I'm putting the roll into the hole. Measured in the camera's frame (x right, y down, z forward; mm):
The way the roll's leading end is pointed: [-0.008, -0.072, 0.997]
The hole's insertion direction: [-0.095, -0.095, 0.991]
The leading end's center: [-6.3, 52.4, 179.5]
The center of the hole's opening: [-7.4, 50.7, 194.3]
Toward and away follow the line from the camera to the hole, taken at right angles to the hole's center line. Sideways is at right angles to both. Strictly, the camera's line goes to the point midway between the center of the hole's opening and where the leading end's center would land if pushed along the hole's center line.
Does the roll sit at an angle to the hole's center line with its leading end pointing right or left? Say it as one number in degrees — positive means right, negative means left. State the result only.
5
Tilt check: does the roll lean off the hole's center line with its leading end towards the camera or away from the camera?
away
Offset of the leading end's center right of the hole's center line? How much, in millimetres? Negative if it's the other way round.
-0.3
